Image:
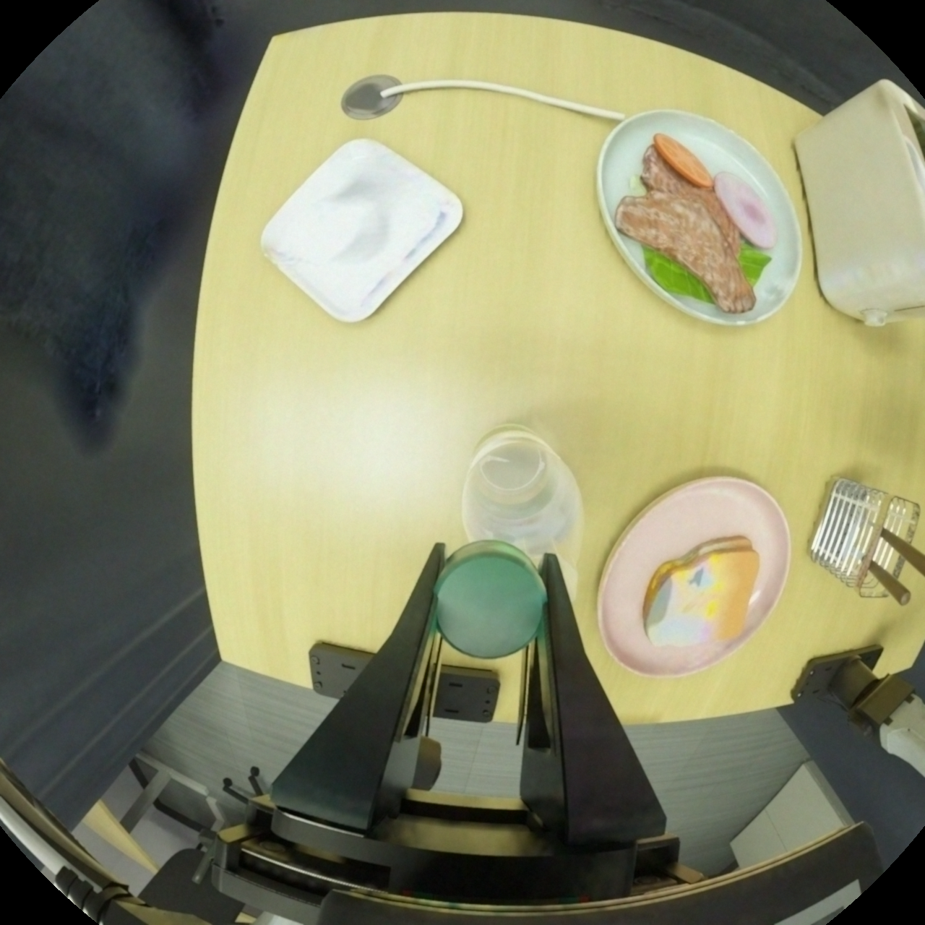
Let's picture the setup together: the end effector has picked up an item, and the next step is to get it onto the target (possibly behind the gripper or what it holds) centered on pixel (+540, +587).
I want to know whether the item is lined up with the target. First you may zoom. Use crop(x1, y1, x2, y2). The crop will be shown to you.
crop(330, 470, 610, 750)
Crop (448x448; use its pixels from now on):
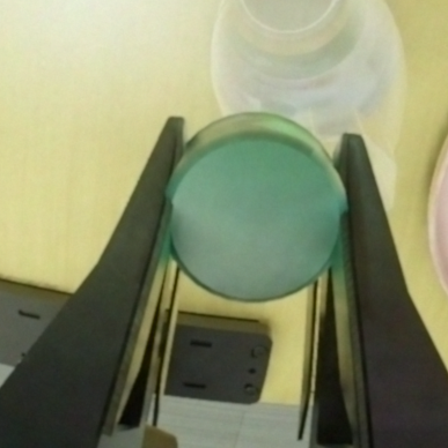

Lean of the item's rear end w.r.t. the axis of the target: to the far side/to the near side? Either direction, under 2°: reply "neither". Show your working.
If it were straight, the item would be seen about 29° from end-on
It's seen about 14° from end-on
Its rear end leans 29 - 14 = 15° to the near side, so its leading end points to the far side
Answer: near side

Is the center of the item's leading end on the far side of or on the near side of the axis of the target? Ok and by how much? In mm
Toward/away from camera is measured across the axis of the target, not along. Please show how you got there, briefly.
Leading end at [253, 194], target at [336, 188]
Gap along the axis ≈ 5.8 mm
Pushed straight on, it lands at [253, 180]
Its miss has a component of 17.3 px to the near side
Scale that way ≈ 4.42 px/mm
Offset = 17.3 / 4.42 = 3.9 mm
Answer: near side, 3.9 mm

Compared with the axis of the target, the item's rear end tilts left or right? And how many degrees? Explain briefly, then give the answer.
Leading end at [253, 194]
10 mm back along its center line: [254, 208]
If it were straight, that would be at [252, 222]
The difference has a component of 3.3 px right
At about 5.8 px/mm, that's 3.3 / 5.8 = 0.6 mm
Its rear end leans asin(0.6 / 10) = 3° that way, so its leading end points left
Answer: right, 3°
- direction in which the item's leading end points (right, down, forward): [0.04, 0.07, 1.00]
